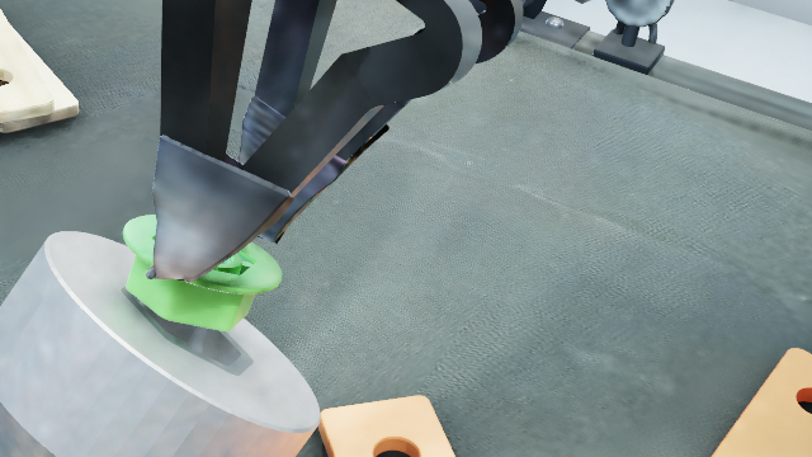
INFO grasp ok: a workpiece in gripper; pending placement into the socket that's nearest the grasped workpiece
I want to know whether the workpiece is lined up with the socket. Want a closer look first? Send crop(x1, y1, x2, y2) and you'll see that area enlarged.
crop(60, 160, 300, 400)
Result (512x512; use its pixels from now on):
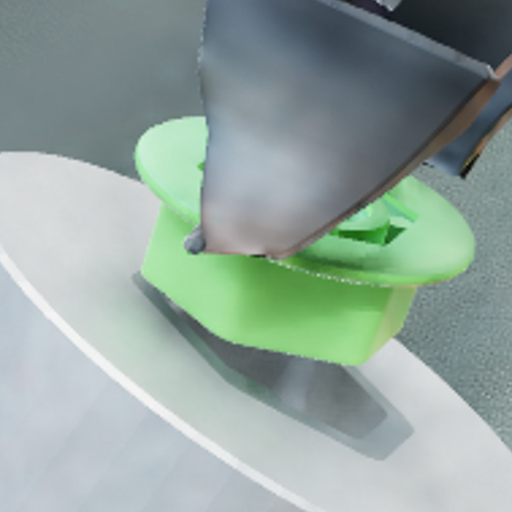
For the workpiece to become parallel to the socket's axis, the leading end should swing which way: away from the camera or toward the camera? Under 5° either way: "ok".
toward
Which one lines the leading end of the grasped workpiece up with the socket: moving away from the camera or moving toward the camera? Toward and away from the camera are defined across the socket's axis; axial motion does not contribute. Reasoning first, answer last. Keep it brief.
Leading end at (273, 301), socket at (276, 355)
Gap along the axis ≈ 5.9 mm
Pushed straight in, it lands at (239, 348)
Its miss has a component of 15.0 px toward the camera
Scale that way ≈ 2.76 px/mm
Offset = 15.0 / 2.76 = 5.4 mm
So: away
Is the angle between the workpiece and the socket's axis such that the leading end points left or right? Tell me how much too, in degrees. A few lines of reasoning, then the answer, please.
Leading end at (273, 301)
10 mm back along its center line: (303, 212)
If it were straight, that would be at (329, 221)
The difference has a component of 26.9 px left
At about 10.13 px/mm, that's 26.9 / 10.13 = 2.7 mm
Its rear end leans asin(2.7 / 10) = 16° that way, so its leading end points right
So: 16° right
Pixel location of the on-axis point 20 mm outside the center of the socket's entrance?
(388, 199)
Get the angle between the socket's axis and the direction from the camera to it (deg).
74
